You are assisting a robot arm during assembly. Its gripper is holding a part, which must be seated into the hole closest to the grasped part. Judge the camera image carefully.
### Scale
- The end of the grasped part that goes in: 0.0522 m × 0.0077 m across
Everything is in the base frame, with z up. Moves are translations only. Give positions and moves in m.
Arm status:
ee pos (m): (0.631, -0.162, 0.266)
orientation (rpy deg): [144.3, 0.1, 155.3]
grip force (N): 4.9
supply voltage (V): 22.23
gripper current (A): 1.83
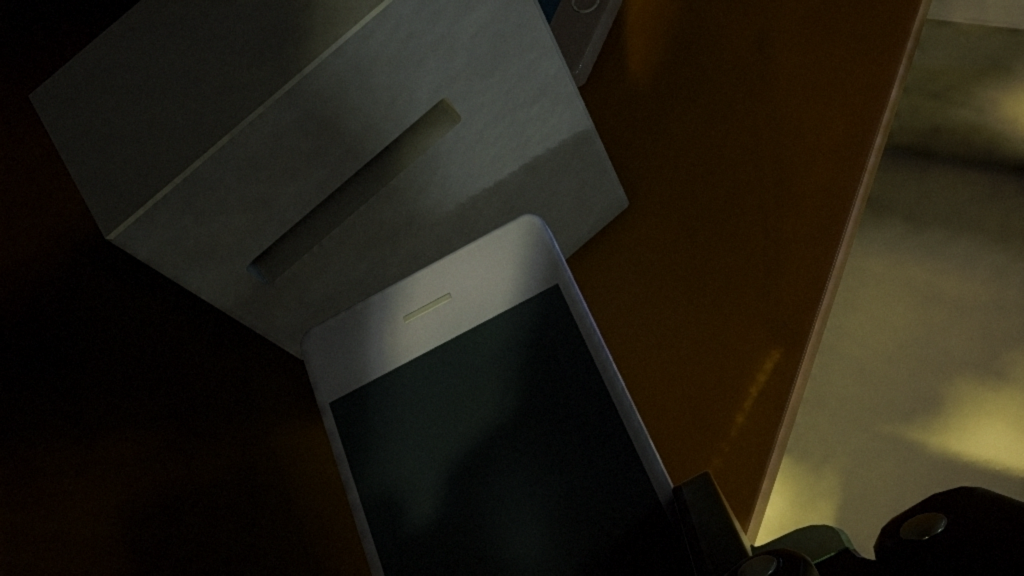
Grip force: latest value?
4.9 N
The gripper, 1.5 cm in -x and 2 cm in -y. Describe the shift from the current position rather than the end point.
(-0.015, -0.020, 0.000)
